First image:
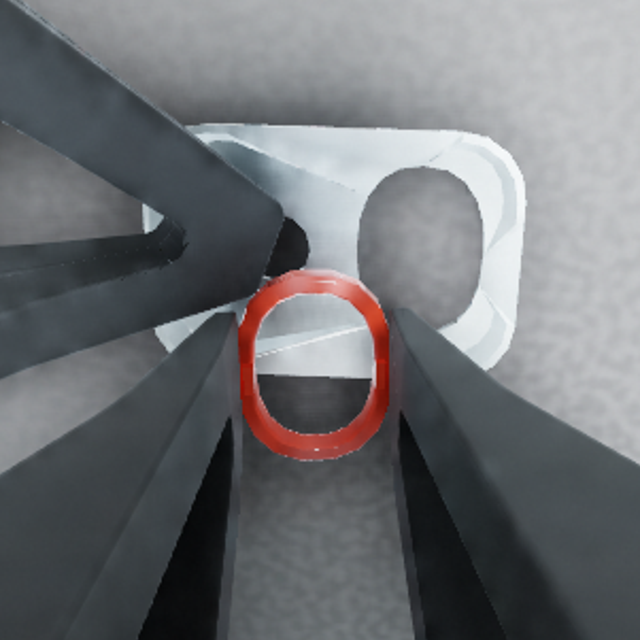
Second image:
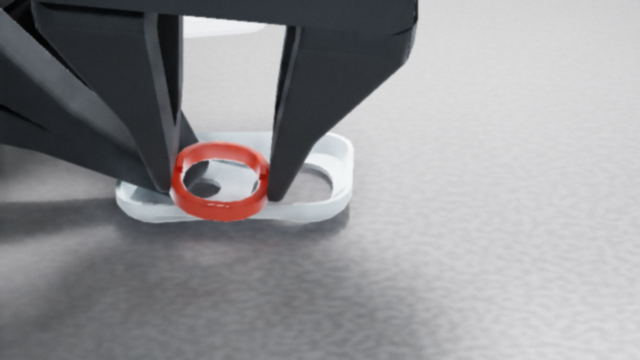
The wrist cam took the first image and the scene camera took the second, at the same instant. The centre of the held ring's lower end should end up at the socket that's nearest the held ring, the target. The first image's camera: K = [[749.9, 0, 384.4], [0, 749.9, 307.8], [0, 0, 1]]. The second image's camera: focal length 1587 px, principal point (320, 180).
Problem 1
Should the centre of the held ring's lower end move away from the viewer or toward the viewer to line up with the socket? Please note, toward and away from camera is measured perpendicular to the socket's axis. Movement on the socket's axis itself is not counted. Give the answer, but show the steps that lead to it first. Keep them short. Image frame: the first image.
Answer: The first image: leading end at (314, 361), socket at (332, 258)
The second image: leading end at (220, 187), socket at (236, 168)
Let g be the gap along the axis, d the offset away from the first image's camera, and s the offset to the right in the first image
s ≈ 2.1 mm
In the first image it looks 14.9 mm out along the axis: 0.26 g + 0.96 d - 0.04 s = 14.9
In the second image it looks -3.9 mm out along the axis: 0.89 g - 0.43 d - 0.18 s = -3.9
Solving: g = 3.2 mm, d = 14.8 mm
Final answer: Toward
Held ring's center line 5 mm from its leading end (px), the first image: (315, 377)
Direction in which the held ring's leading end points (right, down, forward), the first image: [-0.10, -0.35, 0.93]
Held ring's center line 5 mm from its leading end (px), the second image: (221, 168)
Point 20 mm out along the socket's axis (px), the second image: (232, 89)
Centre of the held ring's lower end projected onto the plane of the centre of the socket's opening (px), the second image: (221, 199)
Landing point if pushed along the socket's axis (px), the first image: (317, 354)
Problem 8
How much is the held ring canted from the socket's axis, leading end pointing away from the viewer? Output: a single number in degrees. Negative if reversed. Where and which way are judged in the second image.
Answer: 3
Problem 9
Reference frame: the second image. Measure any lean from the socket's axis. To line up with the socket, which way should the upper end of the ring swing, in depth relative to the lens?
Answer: Away from the lens
